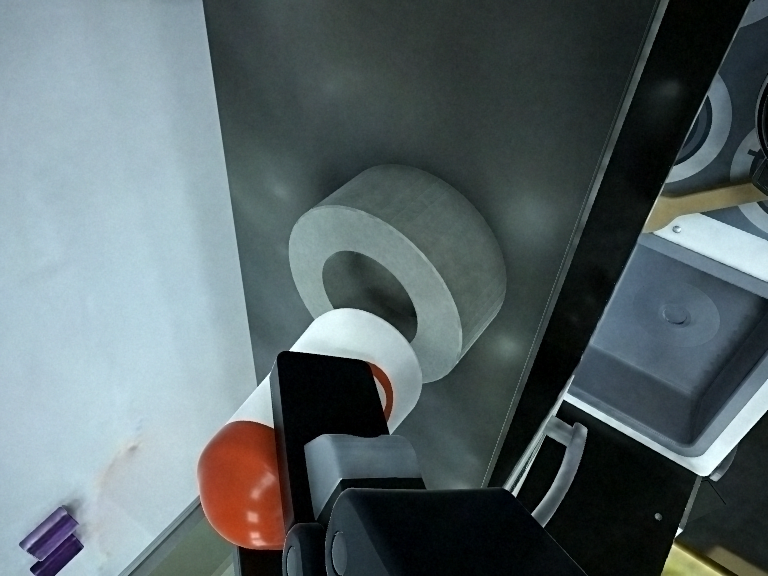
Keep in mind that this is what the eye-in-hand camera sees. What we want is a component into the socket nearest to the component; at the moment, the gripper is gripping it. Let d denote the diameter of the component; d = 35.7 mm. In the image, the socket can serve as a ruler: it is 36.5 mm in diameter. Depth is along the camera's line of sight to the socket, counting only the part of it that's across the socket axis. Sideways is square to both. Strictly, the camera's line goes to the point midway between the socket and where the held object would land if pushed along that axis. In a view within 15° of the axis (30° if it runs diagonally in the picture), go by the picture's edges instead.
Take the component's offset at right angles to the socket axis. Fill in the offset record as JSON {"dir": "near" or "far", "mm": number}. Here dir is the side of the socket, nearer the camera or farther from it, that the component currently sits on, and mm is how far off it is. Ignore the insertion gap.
{"dir": "near", "mm": 9.5}
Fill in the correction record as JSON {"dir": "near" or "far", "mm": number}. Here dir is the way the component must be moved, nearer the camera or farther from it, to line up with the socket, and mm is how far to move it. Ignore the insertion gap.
{"dir": "far", "mm": 9.5}
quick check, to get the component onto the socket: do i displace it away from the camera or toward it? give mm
away from the camera, 9.5 mm
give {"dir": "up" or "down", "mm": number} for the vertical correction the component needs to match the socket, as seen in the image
{"dir": "up", "mm": 12.0}
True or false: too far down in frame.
True
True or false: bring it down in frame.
False
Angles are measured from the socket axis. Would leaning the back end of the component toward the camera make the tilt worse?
Yes
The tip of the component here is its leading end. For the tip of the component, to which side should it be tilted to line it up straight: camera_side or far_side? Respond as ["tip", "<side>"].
["tip", "camera_side"]
